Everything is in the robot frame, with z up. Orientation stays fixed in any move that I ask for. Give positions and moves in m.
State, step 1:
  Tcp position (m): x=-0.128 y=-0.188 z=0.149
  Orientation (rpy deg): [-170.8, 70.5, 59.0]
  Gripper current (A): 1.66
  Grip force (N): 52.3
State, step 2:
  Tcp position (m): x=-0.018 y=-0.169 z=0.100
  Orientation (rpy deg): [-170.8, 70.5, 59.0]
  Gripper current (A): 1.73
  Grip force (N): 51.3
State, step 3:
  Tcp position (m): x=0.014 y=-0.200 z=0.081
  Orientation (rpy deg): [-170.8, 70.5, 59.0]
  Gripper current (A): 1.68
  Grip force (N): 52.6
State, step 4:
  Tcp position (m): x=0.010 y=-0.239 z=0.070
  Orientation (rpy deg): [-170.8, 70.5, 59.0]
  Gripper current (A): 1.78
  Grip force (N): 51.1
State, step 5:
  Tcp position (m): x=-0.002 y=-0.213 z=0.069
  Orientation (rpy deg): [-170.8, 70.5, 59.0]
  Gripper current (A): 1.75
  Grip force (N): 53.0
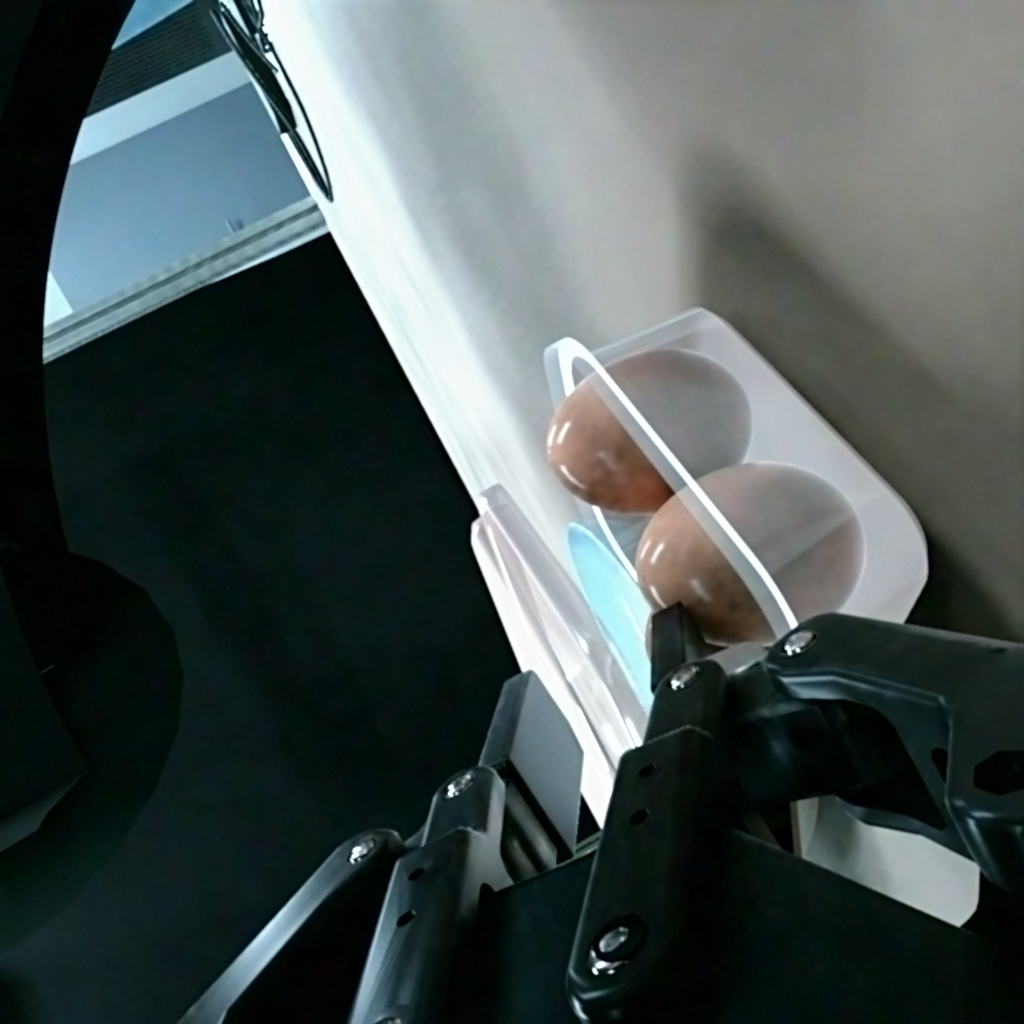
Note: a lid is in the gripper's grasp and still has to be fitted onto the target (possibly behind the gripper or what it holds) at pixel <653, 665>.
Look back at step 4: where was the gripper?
x=0.010 y=-0.239 z=0.070
